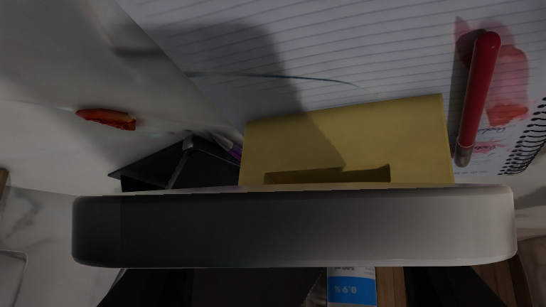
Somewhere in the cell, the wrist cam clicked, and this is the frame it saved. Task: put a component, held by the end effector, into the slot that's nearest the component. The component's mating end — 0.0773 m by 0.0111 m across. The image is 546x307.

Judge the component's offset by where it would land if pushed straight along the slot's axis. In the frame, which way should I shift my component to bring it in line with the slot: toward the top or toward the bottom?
top
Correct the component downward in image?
No
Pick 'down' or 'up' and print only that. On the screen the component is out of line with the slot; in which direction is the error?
down
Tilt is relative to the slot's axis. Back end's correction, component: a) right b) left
b
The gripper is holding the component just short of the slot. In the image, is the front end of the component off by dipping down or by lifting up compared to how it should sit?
up
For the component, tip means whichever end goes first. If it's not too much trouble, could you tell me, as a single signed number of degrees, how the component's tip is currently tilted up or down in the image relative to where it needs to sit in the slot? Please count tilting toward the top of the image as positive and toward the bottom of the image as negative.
+21°
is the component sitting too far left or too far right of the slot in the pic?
too far left
